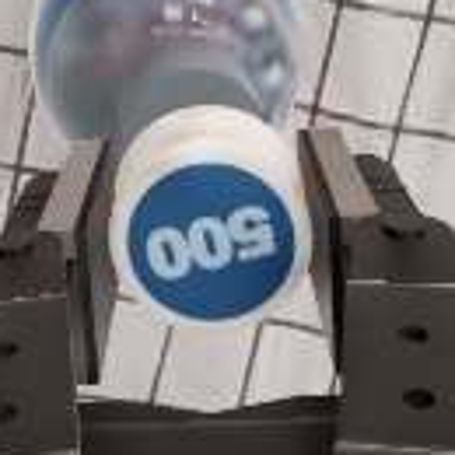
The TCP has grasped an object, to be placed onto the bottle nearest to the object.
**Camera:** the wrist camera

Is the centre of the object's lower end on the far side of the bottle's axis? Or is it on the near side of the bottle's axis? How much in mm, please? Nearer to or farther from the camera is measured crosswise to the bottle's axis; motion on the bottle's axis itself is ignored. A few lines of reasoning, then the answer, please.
Leading end at [208, 196], bottle at [195, 136]
Gap along the axis ≈ 14.4 mm
Pushed straight on, it lands at [197, 162]
Its miss has a component of 25.1 px to the far side
Scale that way ≈ 5.22 px/mm
Offset = 25.1 / 5.22 = 4.8 mm
=> 4.8 mm to the far side
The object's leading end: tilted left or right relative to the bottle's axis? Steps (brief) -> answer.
Leading end at [208, 196]
10 mm back along its center line: [209, 222]
If it were straight, that would be at [218, 223]
The difference has a component of 7.3 px left
At about 6.47 px/mm, that's 7.3 / 6.47 = 1.1 mm
Its rear end leans asin(1.1 / 10) = 6° that way, so its leading end points right
=> Right
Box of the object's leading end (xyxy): [114, 105, 303, 284]
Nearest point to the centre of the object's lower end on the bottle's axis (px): [206, 168]
